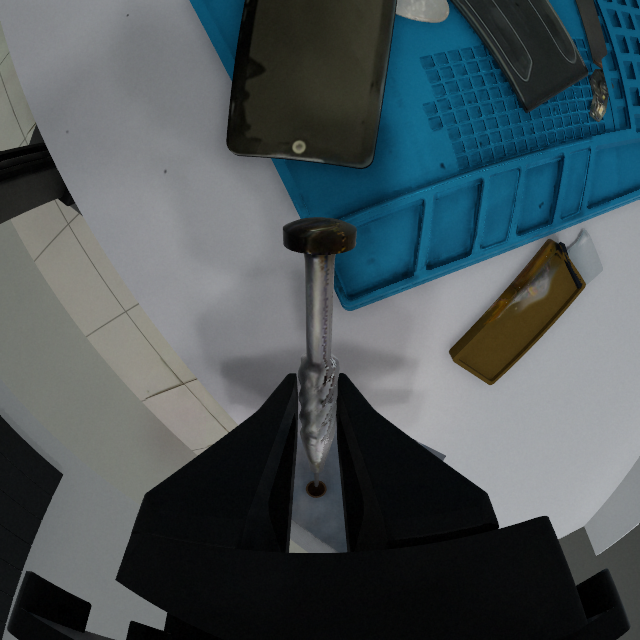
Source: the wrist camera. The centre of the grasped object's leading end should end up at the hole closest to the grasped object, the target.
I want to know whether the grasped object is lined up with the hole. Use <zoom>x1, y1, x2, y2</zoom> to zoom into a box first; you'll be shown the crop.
<zoom>260, 430, 360, 530</zoom>
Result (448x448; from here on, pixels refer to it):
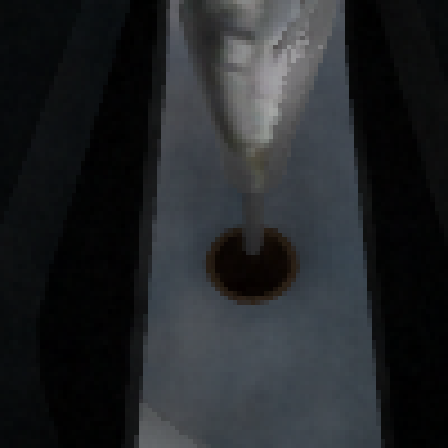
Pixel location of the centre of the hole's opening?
[251, 263]
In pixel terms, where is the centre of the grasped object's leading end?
[253, 247]
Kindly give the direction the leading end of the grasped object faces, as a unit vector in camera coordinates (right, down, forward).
[-0.01, 0.85, 0.53]
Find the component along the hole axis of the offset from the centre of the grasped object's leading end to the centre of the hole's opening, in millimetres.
0.7 mm
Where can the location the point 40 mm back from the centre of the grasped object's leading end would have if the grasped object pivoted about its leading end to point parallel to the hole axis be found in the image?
[254, 47]
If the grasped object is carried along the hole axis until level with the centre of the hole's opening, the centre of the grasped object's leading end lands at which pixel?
[253, 250]
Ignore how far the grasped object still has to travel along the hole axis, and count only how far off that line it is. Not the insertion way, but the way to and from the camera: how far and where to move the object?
1.8 mm closer to the camera
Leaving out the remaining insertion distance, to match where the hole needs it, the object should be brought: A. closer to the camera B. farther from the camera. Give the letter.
A
